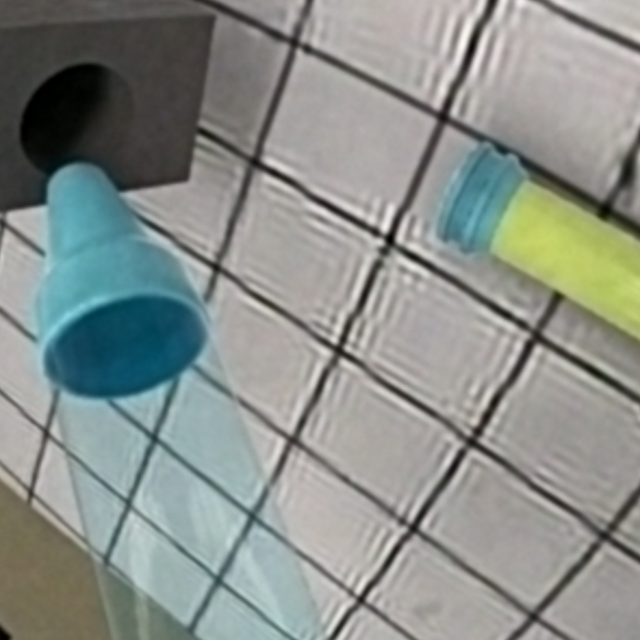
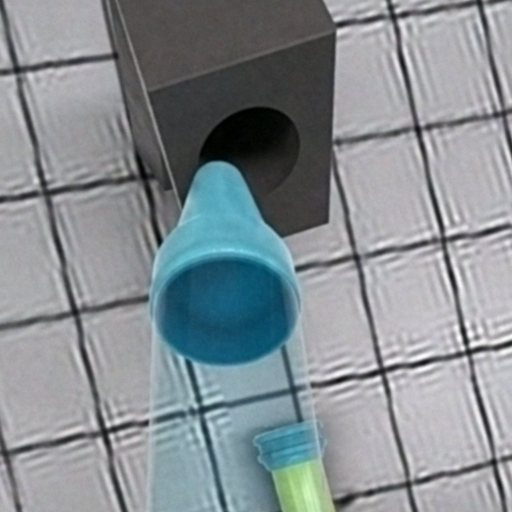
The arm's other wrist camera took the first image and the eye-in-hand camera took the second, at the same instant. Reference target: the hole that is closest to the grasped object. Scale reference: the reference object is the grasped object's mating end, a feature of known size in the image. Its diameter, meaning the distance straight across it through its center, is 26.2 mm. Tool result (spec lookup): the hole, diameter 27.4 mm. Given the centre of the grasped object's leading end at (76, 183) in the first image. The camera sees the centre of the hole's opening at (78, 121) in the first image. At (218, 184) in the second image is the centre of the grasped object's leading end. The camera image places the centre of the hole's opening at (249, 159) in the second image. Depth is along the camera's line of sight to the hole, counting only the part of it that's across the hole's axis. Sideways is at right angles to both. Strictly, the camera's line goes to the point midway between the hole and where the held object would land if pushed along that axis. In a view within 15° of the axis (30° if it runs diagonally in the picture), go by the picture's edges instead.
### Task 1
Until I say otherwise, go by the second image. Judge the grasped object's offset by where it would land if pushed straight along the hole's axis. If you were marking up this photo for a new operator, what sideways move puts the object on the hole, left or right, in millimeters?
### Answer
Right, 9.4 mm

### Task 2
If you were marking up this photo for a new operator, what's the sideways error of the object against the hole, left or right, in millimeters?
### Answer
Left, 9.4 mm

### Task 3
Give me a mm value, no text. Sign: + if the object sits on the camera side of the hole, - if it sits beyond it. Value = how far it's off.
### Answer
5.2

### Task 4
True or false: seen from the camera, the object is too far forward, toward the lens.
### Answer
True

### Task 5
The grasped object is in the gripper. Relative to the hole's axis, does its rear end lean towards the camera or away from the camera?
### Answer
towards

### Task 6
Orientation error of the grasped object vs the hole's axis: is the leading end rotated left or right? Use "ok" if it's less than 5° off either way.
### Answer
right

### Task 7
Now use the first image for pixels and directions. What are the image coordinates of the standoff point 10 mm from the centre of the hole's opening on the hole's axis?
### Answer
(99, 141)

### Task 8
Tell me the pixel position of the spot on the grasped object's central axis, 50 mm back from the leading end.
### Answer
(133, 369)

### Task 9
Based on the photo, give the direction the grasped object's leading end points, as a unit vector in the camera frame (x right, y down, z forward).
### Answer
[-0.23, -0.72, 0.66]

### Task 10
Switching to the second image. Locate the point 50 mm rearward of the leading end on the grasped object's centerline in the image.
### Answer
(227, 332)

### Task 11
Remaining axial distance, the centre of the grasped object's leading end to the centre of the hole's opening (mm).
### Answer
8.6 mm

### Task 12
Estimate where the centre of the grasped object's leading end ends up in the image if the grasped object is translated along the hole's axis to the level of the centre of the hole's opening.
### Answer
(209, 159)

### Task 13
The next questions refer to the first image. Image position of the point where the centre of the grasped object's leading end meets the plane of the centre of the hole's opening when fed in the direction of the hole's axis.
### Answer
(59, 165)
